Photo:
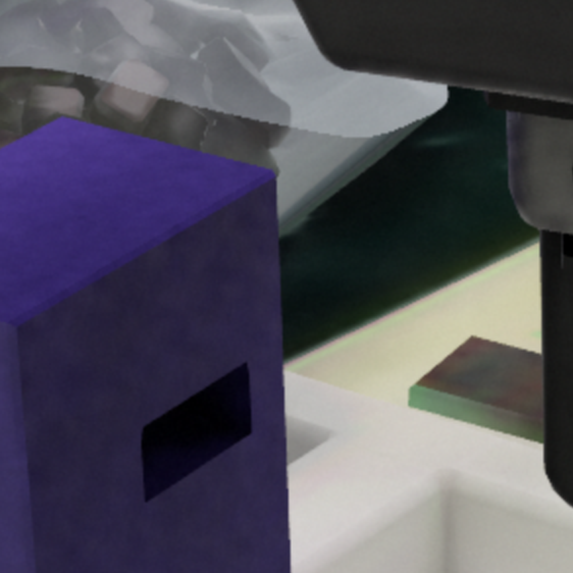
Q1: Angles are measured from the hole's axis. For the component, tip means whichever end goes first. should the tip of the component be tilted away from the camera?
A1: yes

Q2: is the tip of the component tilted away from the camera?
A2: no

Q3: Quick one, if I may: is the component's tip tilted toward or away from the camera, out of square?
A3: Toward

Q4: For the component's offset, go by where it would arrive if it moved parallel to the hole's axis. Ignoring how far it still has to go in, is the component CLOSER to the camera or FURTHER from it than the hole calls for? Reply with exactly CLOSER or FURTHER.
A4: CLOSER

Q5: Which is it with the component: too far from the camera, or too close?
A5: Too close to the camera, 5 mm.

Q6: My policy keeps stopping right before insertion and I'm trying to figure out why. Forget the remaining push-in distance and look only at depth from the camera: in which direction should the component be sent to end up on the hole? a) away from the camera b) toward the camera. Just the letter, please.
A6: a

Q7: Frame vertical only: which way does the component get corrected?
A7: Toward the bottom

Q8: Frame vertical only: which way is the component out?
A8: Toward the top

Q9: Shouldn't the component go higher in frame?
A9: No
